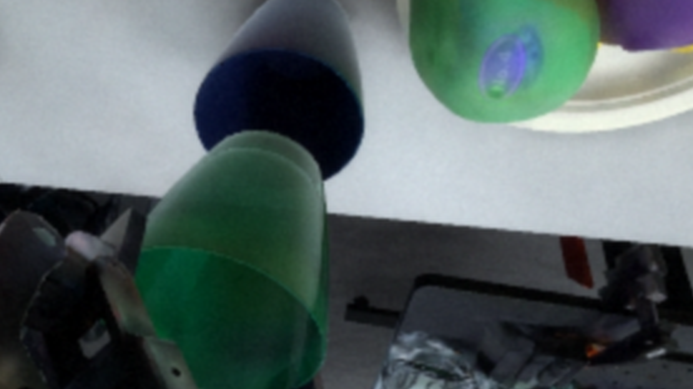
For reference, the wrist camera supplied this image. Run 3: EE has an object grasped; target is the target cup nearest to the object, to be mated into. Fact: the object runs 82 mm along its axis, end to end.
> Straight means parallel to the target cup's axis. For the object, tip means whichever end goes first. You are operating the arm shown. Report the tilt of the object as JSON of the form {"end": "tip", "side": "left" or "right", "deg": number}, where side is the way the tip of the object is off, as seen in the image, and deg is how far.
{"end": "tip", "side": "right", "deg": 2.7}
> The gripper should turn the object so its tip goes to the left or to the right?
So the tip goes to the left.
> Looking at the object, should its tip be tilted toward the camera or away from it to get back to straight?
toward
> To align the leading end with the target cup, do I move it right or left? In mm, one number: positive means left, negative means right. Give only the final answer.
0.8
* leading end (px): [263, 181]
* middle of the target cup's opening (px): [276, 126]
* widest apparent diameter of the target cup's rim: 164 px
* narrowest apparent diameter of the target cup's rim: 136 px
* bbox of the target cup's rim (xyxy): [197, 49, 360, 187]
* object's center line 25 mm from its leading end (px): [249, 221]
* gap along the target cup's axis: 37.0 mm
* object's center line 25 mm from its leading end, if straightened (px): [251, 224]
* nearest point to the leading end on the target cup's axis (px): [261, 181]
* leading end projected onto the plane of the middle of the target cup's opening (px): [278, 126]
